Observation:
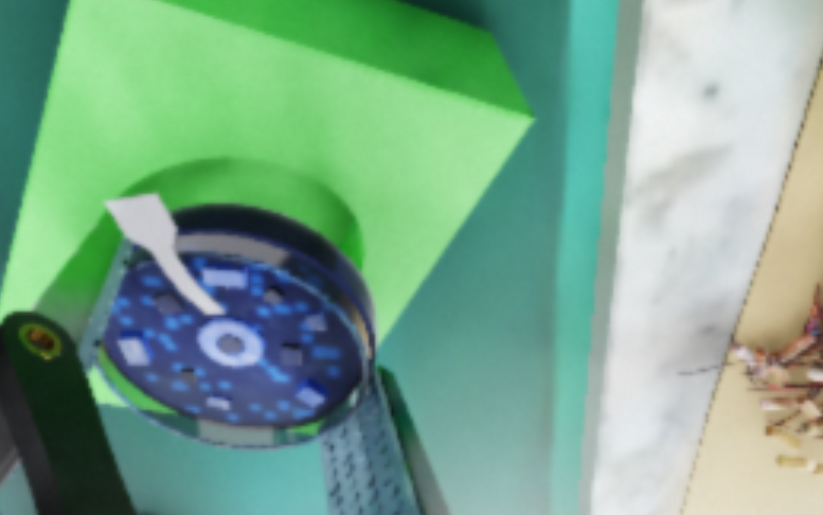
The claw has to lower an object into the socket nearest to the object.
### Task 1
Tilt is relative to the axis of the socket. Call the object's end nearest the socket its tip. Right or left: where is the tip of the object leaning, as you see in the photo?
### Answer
right

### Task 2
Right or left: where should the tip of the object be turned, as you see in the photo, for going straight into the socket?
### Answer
left

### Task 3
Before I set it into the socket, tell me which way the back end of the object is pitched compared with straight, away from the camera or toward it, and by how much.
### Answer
Toward the camera by 3°

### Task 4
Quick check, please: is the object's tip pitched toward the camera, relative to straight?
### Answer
No

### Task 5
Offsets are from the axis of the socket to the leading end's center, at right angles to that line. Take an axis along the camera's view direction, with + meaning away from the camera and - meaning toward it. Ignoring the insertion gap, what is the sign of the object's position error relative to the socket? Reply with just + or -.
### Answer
+

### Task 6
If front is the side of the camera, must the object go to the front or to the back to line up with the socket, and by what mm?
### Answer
To the front, 3.5 mm.

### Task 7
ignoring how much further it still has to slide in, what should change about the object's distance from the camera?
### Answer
make it closer

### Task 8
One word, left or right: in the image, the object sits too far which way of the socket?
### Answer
right
